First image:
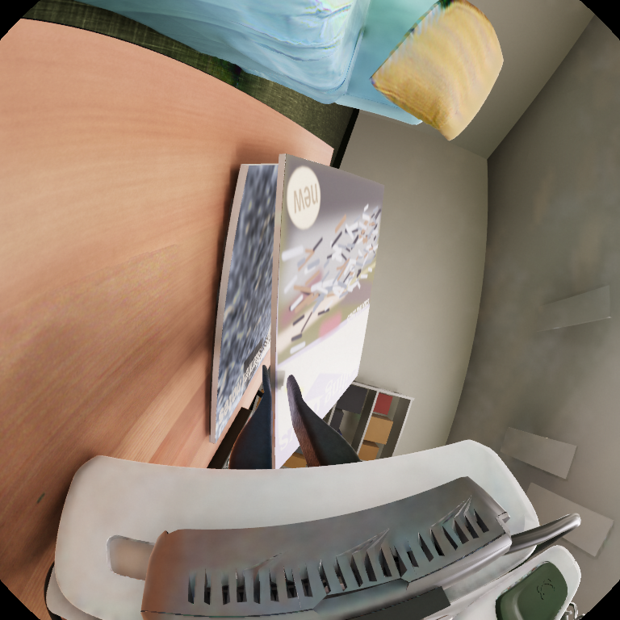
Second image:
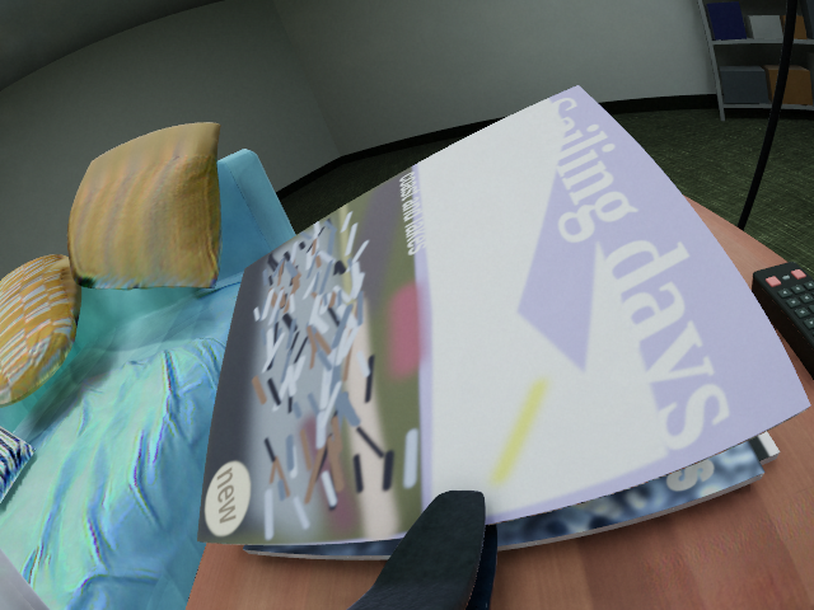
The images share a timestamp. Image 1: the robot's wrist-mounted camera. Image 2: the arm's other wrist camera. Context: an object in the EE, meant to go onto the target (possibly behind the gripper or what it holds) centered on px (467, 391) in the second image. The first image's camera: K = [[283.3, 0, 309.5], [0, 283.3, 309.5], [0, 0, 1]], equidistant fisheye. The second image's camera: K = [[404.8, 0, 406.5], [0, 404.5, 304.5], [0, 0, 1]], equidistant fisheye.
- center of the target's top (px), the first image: (263, 294)
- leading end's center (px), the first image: (334, 313)
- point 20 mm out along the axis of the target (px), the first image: (281, 299)
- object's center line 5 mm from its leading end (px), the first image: (338, 315)
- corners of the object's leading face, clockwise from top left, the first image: (277, 153), (381, 184), (354, 374), (271, 469)
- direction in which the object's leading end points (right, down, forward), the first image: [-0.86, -0.25, 0.44]
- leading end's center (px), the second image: (401, 308)
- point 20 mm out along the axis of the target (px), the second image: (457, 367)
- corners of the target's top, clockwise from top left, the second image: (307, 342), (621, 252), (777, 464), (224, 564)
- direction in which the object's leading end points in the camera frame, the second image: [0.52, 0.51, 0.69]
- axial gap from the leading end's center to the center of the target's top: 76 mm
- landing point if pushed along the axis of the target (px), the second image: (449, 417)
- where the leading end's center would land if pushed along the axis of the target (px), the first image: (259, 291)

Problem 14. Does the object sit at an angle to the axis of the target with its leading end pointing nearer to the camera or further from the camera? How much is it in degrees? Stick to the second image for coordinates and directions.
further, 17.6°

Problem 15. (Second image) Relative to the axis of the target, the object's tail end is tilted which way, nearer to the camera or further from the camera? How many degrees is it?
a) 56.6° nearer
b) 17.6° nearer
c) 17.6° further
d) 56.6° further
b

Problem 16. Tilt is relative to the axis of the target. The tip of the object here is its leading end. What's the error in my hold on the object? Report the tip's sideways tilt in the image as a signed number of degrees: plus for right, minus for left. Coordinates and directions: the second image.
15.3°

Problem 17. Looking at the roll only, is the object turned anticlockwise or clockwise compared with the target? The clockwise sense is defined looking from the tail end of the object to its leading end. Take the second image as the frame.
clockwise

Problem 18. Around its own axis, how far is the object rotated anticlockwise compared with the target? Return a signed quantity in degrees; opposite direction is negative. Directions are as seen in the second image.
-2.0

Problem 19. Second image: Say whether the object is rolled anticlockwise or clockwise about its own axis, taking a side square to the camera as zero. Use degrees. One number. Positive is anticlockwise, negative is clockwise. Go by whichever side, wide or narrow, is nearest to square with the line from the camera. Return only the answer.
-31.5

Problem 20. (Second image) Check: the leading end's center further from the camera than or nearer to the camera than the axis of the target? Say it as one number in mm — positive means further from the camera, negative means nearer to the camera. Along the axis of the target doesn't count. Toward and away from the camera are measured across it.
-14

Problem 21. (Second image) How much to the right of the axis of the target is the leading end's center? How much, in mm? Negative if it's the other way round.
-15

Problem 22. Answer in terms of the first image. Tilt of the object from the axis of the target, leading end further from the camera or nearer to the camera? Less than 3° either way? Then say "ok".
further
